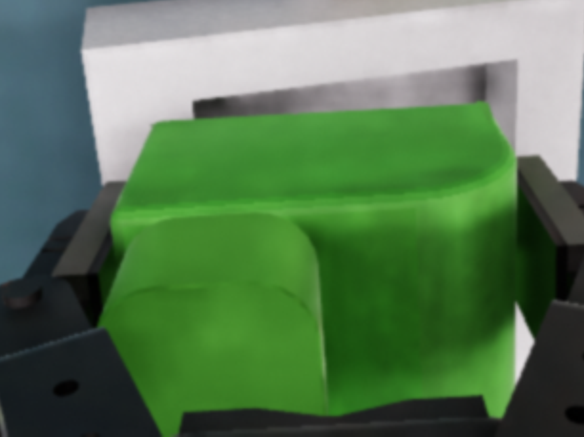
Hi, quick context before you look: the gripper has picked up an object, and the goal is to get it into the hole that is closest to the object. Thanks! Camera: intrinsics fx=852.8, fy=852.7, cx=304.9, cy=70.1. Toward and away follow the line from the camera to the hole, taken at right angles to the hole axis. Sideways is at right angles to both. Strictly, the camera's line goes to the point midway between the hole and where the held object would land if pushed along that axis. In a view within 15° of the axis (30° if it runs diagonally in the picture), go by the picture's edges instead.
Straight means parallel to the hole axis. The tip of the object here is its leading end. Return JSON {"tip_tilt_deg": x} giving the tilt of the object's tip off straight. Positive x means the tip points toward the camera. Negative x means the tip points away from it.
{"tip_tilt_deg": -7}
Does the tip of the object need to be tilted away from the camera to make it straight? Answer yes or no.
no
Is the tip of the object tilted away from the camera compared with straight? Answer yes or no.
yes
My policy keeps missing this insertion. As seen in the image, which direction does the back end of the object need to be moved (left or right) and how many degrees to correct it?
Right, 9 degrees
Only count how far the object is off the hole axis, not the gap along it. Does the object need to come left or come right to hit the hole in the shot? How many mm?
Right, 10 mm
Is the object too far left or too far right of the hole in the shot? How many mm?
Left, 10 mm
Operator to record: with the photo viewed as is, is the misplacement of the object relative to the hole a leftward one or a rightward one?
Leftward
